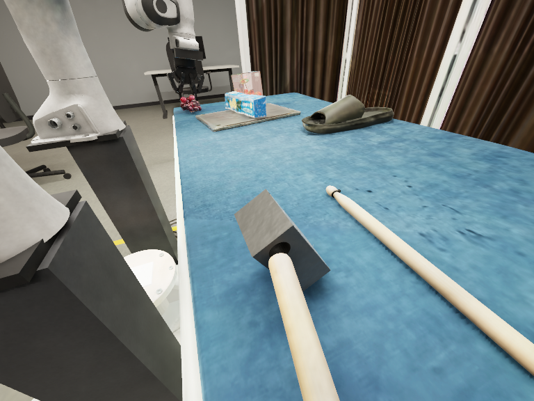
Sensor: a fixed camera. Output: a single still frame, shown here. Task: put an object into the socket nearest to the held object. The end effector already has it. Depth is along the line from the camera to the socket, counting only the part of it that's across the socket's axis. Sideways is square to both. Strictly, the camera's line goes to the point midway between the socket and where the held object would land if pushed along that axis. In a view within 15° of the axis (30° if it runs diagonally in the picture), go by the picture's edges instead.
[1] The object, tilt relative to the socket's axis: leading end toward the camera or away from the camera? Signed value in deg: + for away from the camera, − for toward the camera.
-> -10
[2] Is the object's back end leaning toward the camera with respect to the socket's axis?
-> no
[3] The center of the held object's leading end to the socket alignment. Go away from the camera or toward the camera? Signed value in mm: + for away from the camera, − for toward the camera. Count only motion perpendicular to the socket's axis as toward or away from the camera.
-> +3.9
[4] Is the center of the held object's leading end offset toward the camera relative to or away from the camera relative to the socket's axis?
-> toward
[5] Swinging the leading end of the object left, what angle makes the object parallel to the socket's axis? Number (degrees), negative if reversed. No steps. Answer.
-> +12
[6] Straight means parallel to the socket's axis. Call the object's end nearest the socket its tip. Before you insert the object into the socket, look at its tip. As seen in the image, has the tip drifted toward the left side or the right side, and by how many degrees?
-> The right side, 12 degrees
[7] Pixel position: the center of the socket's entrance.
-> (279, 251)
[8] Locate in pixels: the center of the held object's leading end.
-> (277, 256)
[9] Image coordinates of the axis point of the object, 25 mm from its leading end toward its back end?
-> (289, 296)
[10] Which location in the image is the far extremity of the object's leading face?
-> (280, 260)
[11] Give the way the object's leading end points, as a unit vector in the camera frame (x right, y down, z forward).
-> [-0.22, -0.72, 0.66]
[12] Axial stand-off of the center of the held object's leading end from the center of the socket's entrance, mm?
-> 5.9 mm
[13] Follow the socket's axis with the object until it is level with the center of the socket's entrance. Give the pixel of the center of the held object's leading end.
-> (274, 249)
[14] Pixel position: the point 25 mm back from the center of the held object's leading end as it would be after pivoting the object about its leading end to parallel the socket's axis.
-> (296, 289)
